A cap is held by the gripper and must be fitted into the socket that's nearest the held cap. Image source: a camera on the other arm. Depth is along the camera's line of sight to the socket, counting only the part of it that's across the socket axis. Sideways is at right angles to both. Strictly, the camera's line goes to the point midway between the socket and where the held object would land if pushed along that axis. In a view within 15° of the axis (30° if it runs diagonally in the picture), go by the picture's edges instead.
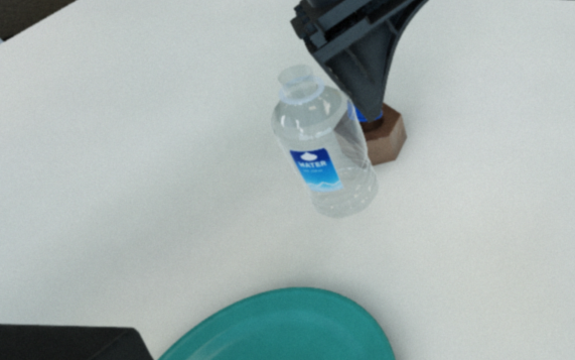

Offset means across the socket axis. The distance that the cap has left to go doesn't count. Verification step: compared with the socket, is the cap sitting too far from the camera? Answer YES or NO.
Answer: NO
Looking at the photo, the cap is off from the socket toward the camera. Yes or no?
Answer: Yes
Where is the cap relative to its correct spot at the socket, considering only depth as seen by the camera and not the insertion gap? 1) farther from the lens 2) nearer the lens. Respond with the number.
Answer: 2
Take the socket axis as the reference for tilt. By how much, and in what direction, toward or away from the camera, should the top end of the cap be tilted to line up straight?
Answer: 15° toward the camera
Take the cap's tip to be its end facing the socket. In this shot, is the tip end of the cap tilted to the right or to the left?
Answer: It's tilted to the left.
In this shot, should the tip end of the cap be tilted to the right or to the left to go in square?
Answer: It should be tilted to the right.
